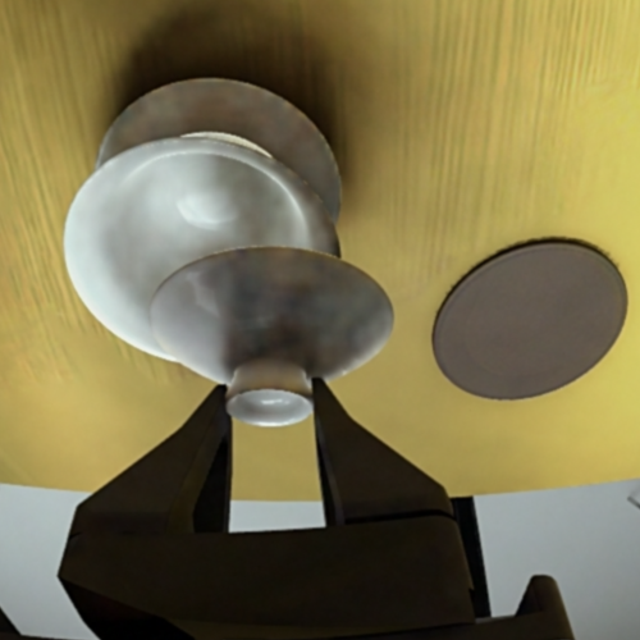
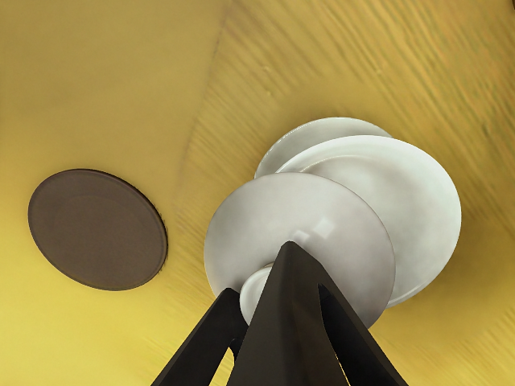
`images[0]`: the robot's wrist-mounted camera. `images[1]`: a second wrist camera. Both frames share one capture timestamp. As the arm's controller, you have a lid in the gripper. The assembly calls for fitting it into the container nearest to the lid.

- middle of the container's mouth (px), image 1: (199, 266)
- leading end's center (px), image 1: (271, 323)
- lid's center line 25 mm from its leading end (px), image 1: (269, 397)
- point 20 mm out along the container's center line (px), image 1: (190, 308)
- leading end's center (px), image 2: (291, 264)
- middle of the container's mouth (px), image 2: (350, 239)
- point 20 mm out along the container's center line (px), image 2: (365, 269)
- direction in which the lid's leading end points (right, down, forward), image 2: [0.24, -0.19, 0.95]
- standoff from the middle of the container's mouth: 11.4 mm
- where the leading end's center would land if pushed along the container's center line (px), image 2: (289, 248)
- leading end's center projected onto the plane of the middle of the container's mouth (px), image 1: (272, 299)

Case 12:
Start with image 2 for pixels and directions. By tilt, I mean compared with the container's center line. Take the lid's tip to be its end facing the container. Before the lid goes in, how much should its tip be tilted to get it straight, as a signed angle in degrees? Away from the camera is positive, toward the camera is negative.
-13°

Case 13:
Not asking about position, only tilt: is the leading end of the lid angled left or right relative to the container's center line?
right

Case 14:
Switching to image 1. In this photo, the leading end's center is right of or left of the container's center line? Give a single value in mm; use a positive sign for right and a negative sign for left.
24.3
